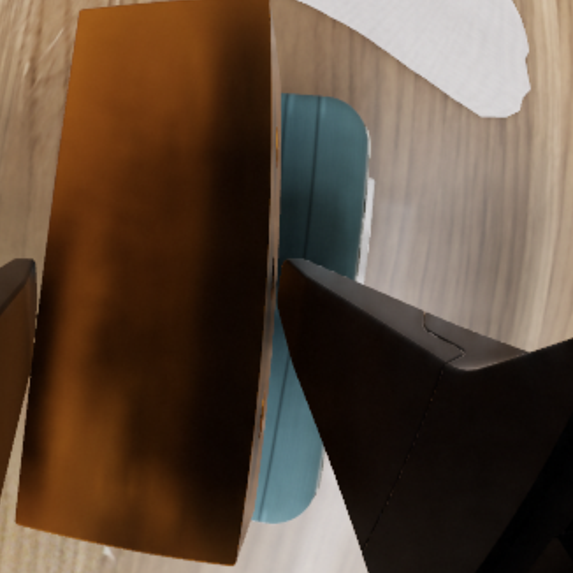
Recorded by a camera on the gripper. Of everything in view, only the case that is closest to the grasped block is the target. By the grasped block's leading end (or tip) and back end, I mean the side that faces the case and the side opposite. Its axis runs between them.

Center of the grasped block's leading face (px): [191, 284]
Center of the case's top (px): [196, 302]
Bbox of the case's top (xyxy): [48, 90, 354, 519]
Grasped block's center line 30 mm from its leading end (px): [162, 263]
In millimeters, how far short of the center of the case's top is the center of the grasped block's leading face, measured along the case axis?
Hard to tell from nearly end-on: probably 4 to 19 mm. A look from the side would help.
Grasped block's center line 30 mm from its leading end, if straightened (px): [158, 290]
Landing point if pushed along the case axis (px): [199, 283]
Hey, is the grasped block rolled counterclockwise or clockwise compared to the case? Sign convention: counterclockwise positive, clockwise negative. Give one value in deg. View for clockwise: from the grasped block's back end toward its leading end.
5
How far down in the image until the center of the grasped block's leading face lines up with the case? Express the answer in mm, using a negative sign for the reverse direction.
5.0
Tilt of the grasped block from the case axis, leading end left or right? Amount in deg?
Left, 1 deg
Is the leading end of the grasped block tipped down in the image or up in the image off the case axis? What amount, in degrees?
Down, 10 deg
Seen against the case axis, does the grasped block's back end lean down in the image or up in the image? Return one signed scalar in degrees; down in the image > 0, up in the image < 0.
-10
